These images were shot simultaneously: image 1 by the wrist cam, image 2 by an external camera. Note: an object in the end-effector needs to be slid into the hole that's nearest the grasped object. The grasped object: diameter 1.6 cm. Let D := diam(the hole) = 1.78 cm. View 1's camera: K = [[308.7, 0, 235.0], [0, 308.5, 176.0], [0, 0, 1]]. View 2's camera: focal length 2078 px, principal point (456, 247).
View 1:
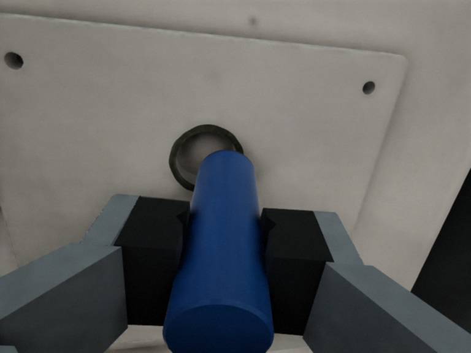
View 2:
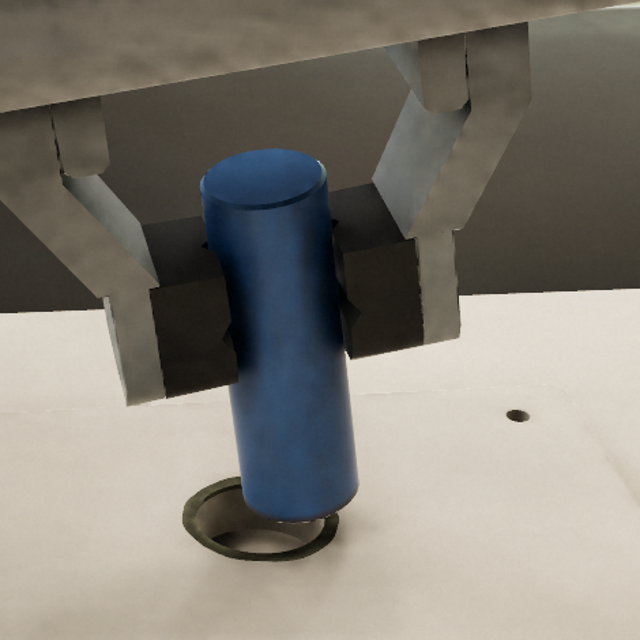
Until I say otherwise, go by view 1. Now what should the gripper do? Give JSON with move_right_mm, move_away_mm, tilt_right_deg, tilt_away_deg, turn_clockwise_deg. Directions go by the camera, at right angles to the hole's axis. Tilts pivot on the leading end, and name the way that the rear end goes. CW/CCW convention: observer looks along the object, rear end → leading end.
{"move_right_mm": -4.3, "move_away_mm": -3.4, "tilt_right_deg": 10, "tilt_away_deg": 1, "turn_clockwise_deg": 0}
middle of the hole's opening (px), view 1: (207, 160)
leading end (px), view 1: (226, 174)
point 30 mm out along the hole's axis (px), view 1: (221, 221)
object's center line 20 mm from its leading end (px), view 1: (224, 217)
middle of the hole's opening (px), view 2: (260, 517)
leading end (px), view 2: (301, 489)
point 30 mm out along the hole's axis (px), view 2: (272, 325)
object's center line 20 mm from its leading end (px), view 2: (286, 368)
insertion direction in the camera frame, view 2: [-0.09, 0.90, 0.42]
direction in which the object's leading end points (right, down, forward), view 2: [0.06, 0.86, 0.50]
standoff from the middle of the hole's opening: 5.2 mm
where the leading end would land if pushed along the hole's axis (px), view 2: (299, 521)
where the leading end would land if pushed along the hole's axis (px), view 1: (224, 167)
